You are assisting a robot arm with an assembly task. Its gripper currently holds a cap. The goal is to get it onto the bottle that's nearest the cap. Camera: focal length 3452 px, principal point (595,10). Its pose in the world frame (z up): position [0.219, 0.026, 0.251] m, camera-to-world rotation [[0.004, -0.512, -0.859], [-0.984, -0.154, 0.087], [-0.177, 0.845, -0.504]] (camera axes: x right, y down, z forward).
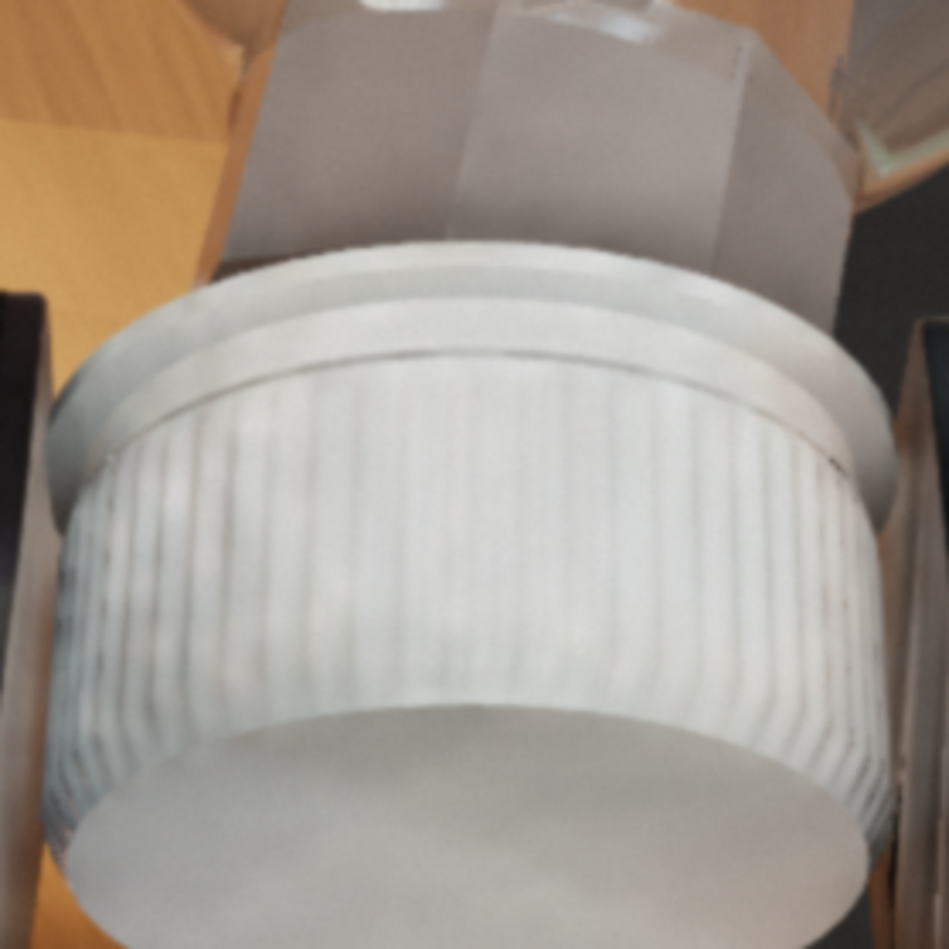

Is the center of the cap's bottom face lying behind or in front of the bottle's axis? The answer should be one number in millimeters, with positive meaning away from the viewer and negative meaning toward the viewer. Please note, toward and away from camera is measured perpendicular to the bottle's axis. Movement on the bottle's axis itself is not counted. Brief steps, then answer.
Leading end at (471,464), bottle at (489,395)
Gap along the axis ≈ 4.1 mm
Pushed straight on, it lands at (493,363)
Its miss has a component of 31.9 px toward the viewer
Scale that way ≈ 11.05 px/mm
Offset = 31.9 / 11.05 = 2.9 mm
Answer: -2.9
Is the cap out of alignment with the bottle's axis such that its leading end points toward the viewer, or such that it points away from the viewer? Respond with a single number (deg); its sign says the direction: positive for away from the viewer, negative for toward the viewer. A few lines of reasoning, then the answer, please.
If it were straight, the cap would be seen about 67° from end-on
It's seen about 61° from end-on
Its rear end leans 67 - 61 = 6° toward the viewer, so its leading end points away from the viewer
Answer: 6
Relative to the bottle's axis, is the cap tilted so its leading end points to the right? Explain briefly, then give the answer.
Leading end at (471,464)
10 mm back along its center line: (470,721)
If it were straight, that would be at (415,728)
The difference has a component of 52.2 px to the right
At about 29.06 px/mm, that's 52.2 / 29.06 = 1.8 mm
Its rear end leans asin(1.8 / 10) = 10° that way, so its leading end points to the left
Answer: No
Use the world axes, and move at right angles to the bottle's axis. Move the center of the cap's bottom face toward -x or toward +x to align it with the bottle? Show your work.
Move to the right ≈ 0.1 mm, along [-0.11, -0.99, 0.00]
Move away from the viewer ≈ 2.9 mm, along [-0.99, 0.11, 0.00]
x: 0.1 × -0.11 + 2.9 × -0.99 = -2.9 mm
Answer: -x
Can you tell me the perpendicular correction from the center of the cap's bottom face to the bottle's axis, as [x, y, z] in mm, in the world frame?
[-2.9, 0.2, 0.0]
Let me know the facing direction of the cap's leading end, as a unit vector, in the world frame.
[-0.10, 0.19, -0.98]
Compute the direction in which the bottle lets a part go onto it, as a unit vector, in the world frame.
[0.00, 0.00, -1.00]
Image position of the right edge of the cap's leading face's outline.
(888,485)
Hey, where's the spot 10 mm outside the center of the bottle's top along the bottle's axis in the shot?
(435,646)
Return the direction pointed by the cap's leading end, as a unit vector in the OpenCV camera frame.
[-0.02, -0.80, 0.59]
